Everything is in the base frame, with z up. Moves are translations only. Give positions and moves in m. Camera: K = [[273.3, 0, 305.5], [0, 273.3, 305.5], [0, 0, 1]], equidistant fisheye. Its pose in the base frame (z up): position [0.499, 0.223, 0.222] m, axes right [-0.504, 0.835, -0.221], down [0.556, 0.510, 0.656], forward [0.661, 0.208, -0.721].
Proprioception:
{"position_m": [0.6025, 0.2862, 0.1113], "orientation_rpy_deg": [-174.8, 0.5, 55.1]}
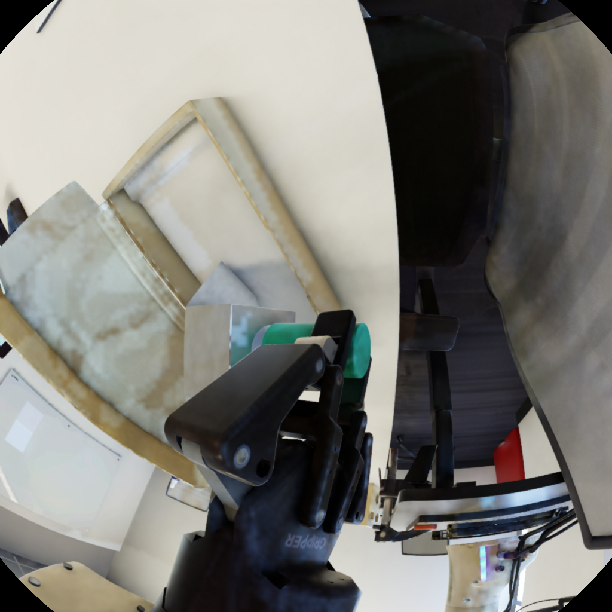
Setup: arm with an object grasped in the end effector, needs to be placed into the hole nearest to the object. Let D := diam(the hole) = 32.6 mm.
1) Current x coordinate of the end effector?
0.6025
